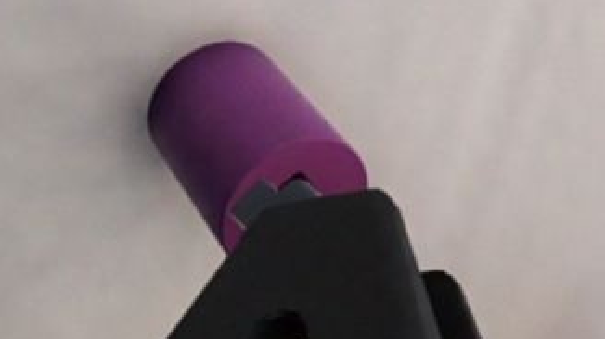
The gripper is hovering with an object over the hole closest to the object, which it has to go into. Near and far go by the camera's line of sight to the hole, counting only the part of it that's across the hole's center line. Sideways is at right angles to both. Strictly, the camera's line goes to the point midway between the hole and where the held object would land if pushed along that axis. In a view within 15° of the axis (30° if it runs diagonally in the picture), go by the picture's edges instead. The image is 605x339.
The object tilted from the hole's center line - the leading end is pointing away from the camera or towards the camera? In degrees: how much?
1° away
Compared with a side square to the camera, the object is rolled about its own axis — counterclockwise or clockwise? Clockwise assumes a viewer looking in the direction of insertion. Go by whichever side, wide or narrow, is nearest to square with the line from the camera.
clockwise
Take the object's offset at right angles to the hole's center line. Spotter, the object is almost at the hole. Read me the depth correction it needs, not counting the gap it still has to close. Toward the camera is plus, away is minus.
-9.0 mm
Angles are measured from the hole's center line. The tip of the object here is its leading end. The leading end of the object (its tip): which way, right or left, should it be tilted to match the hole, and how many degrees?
Right, 9°
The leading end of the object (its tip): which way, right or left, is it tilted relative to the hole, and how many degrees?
Left, 9°
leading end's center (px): [263, 213]
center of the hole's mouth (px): [297, 210]
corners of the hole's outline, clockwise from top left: [256, 205], [300, 169], [336, 214], [294, 249]
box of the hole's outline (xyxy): [256, 169, 336, 249]
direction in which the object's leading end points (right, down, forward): [-0.55, -0.29, 0.78]
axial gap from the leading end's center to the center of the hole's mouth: 6.2 mm
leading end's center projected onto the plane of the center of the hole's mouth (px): [241, 184]
